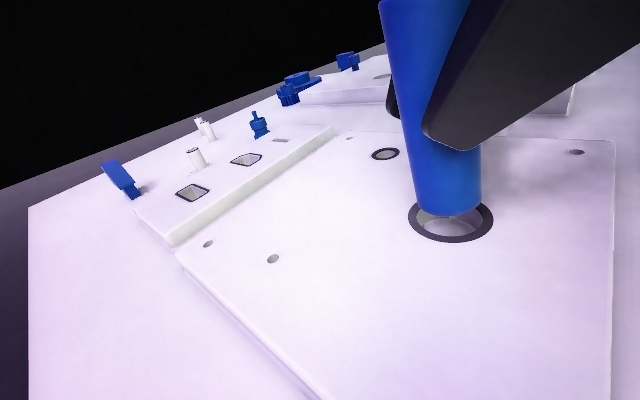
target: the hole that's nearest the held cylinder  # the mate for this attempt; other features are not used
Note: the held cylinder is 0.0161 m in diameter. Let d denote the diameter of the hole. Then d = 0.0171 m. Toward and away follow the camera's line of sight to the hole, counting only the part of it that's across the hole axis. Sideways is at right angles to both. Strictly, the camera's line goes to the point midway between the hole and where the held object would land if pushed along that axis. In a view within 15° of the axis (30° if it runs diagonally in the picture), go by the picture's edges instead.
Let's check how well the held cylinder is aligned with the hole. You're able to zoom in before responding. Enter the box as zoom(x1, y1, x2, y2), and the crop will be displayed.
zoom(250, 0, 620, 370)
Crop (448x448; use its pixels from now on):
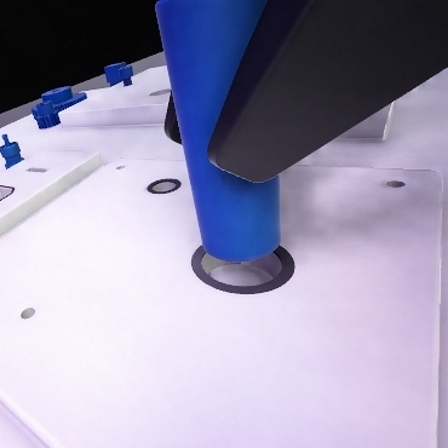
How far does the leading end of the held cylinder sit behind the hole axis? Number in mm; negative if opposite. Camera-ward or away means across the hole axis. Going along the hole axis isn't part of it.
+0.2
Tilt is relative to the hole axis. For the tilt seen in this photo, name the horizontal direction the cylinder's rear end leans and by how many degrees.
Left, 6°
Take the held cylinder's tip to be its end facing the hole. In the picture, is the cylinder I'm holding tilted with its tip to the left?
No
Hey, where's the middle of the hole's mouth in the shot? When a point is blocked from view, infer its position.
(239, 261)
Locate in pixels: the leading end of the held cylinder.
(239, 240)
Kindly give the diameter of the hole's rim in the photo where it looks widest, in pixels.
80 px
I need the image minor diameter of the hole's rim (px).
46 px
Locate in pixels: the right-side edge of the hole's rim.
(282, 263)
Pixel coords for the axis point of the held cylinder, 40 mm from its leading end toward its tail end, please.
(216, 47)
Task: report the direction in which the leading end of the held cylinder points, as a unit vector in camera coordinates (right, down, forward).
[0.35, 0.78, 0.52]
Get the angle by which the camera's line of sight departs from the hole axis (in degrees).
51°
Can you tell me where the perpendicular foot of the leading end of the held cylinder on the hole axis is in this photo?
(240, 240)
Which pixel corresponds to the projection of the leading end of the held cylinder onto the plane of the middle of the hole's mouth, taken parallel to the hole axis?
(239, 260)
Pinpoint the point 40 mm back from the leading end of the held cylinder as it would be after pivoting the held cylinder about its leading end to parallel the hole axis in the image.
(245, 37)
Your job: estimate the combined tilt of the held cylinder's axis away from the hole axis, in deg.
6°
